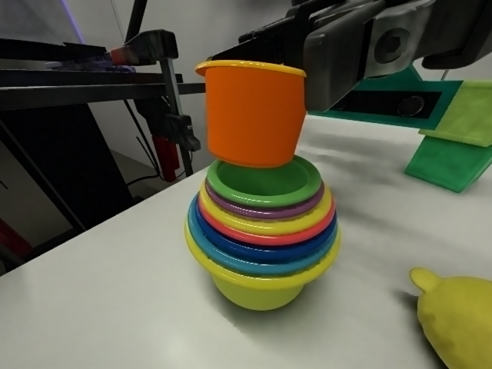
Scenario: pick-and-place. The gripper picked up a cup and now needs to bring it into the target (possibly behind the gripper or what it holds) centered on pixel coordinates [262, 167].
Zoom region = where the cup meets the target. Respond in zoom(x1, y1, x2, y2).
zoom(140, 50, 330, 240)
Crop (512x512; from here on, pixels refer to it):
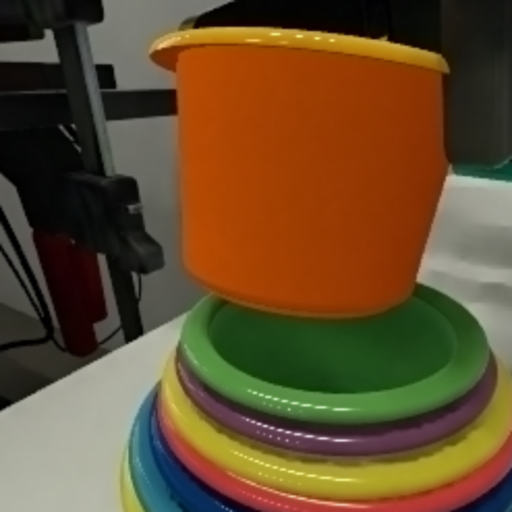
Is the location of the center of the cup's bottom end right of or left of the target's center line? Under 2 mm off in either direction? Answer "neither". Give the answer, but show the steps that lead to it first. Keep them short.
Bottom at (297, 283), target at (331, 317)
Gap along the axis ≈ 4.5 mm
Pushed straight in, it lands at (297, 305)
Its miss has a component of 34.3 px left
Scale that way ≈ 5.28 px/mm
Offset = 34.3 / 5.28 = 6.5 mm
Answer: Left
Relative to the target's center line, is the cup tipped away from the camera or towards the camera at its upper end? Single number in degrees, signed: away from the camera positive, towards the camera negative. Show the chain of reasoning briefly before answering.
If it were straight, the cup would be seen about 67° from end-on
It's seen about 75° from end-on
Its upper end leans 75 - 67 = 8° away from the camera, so its bottom points towards the camera
Answer: 8
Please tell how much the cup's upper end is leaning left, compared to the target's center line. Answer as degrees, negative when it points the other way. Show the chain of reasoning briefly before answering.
Bottom at (297, 283)
30 mm back along its center line: (319, 100)
If it were straight, that would be at (299, 98)
The difference has a component of 19.9 px right
At about 6.43 px/mm, that's 19.9 / 6.43 = 3.1 mm
Its upper end leans asin(3.1 / 30) = 6° that way, so its bottom points left
Answer: -6
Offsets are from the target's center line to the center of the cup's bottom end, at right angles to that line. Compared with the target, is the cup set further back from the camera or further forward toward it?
Further back
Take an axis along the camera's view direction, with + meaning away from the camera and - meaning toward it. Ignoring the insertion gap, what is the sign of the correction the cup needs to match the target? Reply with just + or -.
-
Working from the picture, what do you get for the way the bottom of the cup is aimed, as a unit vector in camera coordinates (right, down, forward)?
[-0.11, 0.89, 0.43]
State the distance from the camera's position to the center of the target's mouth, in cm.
8.2 cm
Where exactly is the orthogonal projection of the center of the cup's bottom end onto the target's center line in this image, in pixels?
(332, 294)
